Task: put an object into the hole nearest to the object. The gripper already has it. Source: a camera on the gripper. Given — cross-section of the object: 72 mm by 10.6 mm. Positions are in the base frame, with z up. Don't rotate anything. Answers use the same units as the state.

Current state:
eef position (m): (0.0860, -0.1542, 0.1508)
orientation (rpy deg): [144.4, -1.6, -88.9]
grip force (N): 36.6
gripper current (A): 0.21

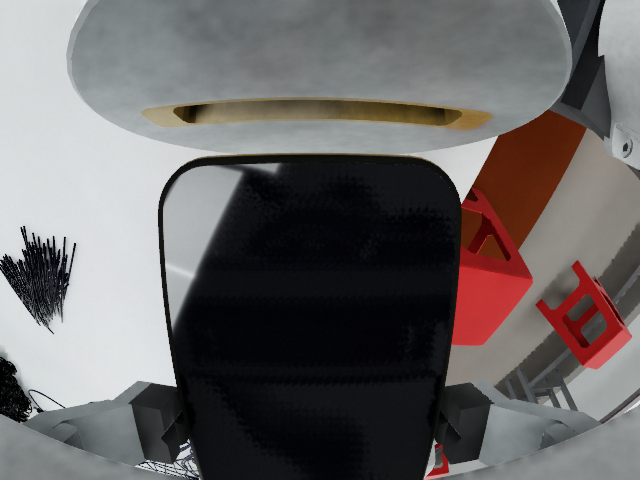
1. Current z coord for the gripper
0.1508 m
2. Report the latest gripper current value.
0.21 A
